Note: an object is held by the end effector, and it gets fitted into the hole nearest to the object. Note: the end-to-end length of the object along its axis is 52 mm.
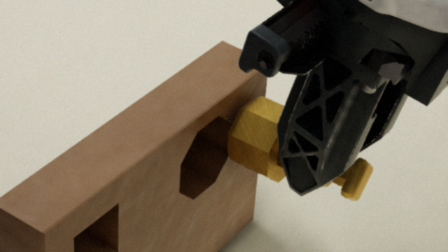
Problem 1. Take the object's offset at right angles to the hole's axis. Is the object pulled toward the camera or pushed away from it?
pushed
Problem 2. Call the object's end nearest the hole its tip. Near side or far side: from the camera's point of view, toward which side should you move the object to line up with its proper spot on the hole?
Near side
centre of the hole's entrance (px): (206, 157)
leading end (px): (245, 127)
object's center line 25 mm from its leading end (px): (301, 153)
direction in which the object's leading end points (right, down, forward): [-0.80, -0.38, 0.46]
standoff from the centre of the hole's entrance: 2.2 mm
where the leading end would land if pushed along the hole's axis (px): (240, 125)
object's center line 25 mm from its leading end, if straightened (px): (301, 155)
